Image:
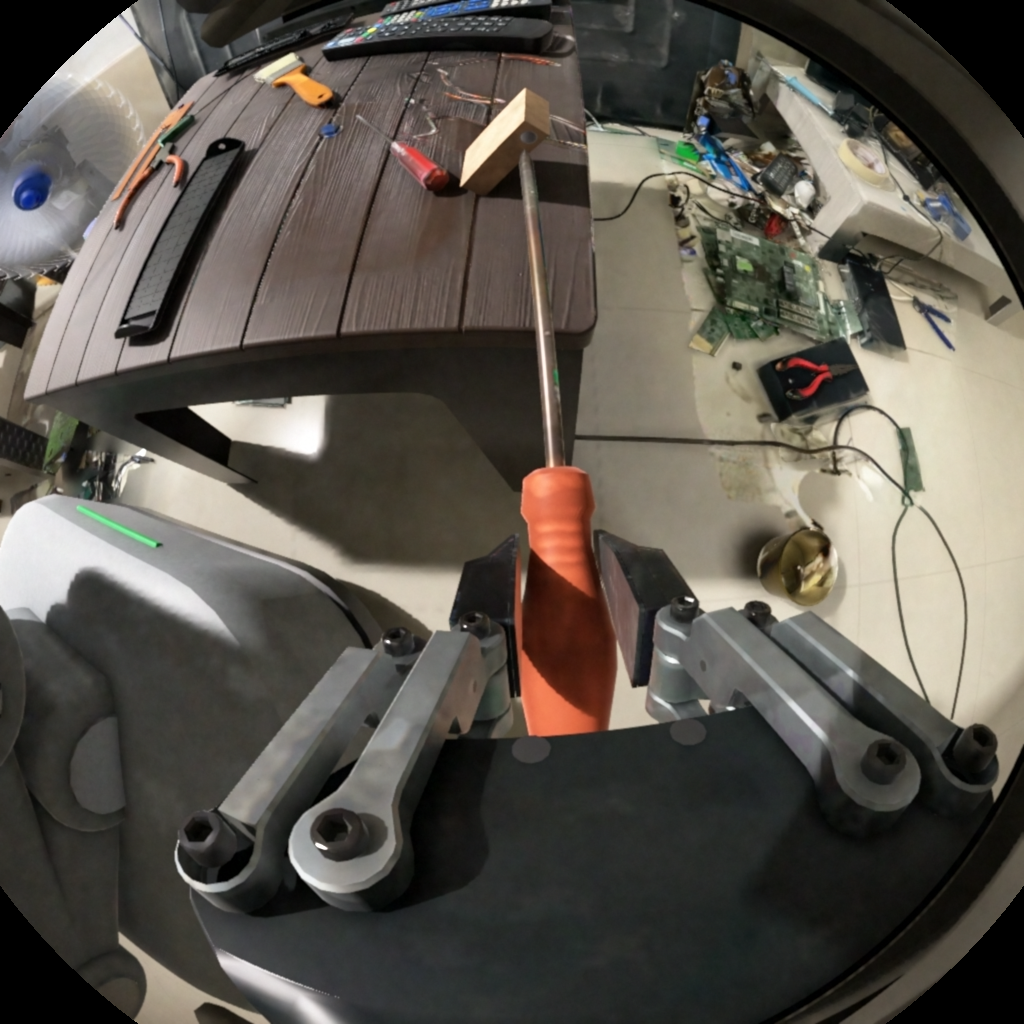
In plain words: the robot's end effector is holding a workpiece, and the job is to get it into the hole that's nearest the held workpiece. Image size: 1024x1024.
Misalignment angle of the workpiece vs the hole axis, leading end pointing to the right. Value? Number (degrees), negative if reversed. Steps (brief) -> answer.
Leading end at x=524, y=149
50 mm back along its center line: x=534, y=229
If it were straight, that would be at x=521, y=226
The difference has a component of 13.4 px to the right
At about 2.76 px/mm, that's 13.4 / 2.76 = 4.9 mm
Its back end leans asin(4.9 / 50) = 6° that way, so its leading end points to the left
=> -6
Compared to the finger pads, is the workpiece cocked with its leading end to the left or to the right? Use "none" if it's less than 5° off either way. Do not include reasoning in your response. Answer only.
none
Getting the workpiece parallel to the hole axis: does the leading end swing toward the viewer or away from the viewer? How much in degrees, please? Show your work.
If it were straight, the workpiece would be seen about 36° from end-on
It's seen about 39° from end-on
Its back end leans 39 - 36 = 3° away from the viewer, so its leading end points toward the viewer
=> away, 3°
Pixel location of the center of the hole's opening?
x=528, y=137
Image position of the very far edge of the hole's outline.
x=528, y=142
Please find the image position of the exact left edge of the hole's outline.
x=520, y=137
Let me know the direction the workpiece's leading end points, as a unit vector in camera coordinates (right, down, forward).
[-0.06, -1.00, 0.07]
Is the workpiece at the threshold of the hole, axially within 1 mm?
no
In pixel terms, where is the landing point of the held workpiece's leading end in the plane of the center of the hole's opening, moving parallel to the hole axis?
x=524, y=138
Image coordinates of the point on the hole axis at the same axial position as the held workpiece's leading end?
x=528, y=149
